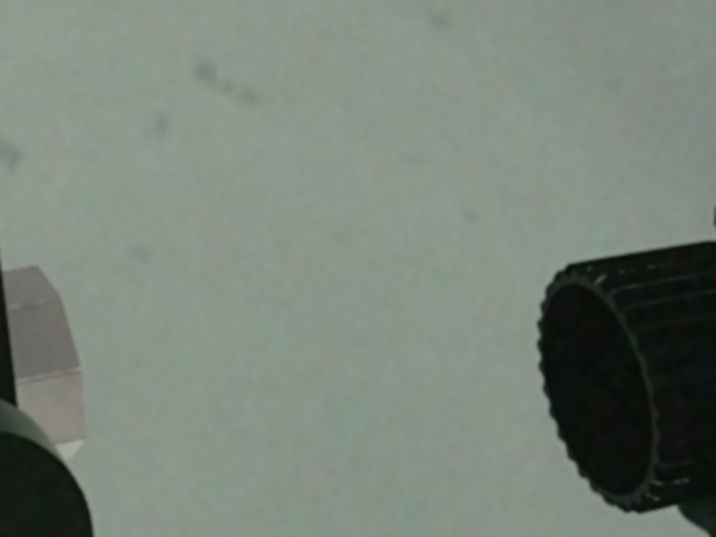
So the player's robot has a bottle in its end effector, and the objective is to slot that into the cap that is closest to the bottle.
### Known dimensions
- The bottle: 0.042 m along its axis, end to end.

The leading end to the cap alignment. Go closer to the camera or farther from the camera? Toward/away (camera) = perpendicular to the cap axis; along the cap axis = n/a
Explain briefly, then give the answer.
Leading end at (54, 361), cap at (595, 389)
Gap along the axis ≈ 33.8 mm
Pushed straight in, it lands at (553, 263)
Its miss has a component of 9.3 px farther from the camera
Scale that way ≈ 7.08 px/mm
Offset = 9.3 / 7.08 = 1.3 mm
Answer: Closer
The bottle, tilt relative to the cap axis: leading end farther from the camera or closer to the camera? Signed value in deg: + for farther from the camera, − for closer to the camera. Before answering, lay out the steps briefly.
If it were straight, the bottle would be seen about 75° from end-on
It's seen about 75° from end-on
Its tail end leans 75 - 75 = 0°
Answer: 0
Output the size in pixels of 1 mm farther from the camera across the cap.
7.2
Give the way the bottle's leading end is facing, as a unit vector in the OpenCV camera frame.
[0.97, -0.16, 0.19]
